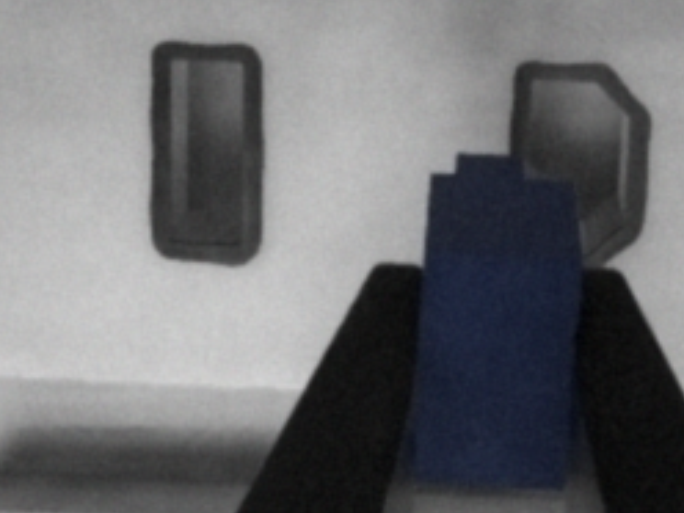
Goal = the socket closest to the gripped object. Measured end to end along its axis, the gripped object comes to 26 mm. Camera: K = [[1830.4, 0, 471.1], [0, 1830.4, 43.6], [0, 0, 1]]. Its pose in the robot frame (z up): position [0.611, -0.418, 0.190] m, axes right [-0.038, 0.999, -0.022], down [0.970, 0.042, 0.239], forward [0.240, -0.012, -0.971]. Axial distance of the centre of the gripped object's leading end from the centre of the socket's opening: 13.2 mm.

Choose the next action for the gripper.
Tilt the gripped object's rear end 5 deg toward the camera, pivoting on its leading end. Move the gripped object 8.2 mm right and 1.8 mm toward the camera. Then guide it straight in.

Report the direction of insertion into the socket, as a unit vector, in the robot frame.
[0.00, 0.00, -1.00]

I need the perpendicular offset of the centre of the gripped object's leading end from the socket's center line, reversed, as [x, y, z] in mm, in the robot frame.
[-2.5, 8.0, 0.0]

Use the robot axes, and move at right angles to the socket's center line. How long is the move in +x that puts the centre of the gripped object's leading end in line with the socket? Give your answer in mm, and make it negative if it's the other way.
-2.5
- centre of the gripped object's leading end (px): (495, 235)
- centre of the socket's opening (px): (577, 171)
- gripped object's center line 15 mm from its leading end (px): (495, 308)
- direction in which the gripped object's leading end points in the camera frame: [0.01, -0.32, 0.95]
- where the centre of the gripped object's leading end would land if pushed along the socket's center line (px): (496, 191)
